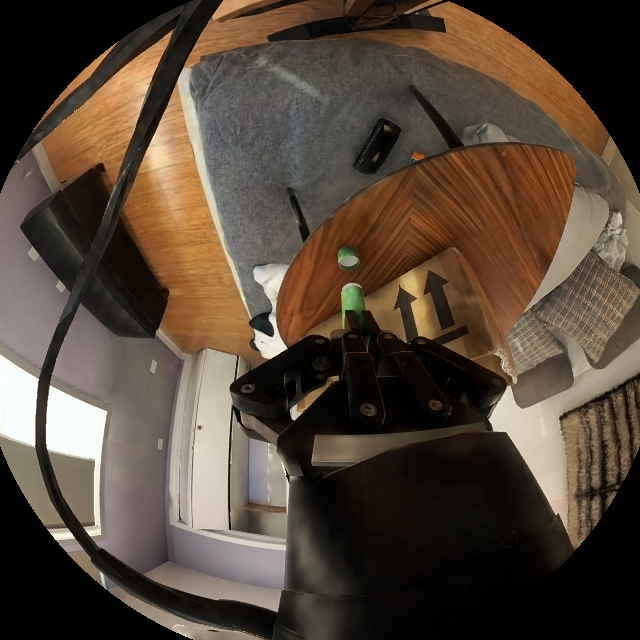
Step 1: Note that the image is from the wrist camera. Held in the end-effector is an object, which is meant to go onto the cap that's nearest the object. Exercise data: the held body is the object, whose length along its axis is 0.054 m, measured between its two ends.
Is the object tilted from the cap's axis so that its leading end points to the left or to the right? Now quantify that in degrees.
1 degree right

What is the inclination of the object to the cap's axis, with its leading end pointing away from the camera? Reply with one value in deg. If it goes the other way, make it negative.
-1

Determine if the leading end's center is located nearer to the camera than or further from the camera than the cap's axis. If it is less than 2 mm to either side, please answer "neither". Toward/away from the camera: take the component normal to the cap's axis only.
further

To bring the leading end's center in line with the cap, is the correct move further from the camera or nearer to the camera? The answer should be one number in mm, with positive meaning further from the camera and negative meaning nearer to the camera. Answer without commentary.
-7.5

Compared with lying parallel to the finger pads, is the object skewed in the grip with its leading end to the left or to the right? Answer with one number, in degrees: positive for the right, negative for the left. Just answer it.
-1
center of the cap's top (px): (348, 259)
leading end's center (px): (351, 288)
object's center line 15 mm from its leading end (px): (353, 303)
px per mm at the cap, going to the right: 1.1
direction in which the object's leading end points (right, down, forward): [0.00, -0.85, 0.53]
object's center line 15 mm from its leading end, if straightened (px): (353, 303)
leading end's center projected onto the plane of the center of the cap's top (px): (349, 265)
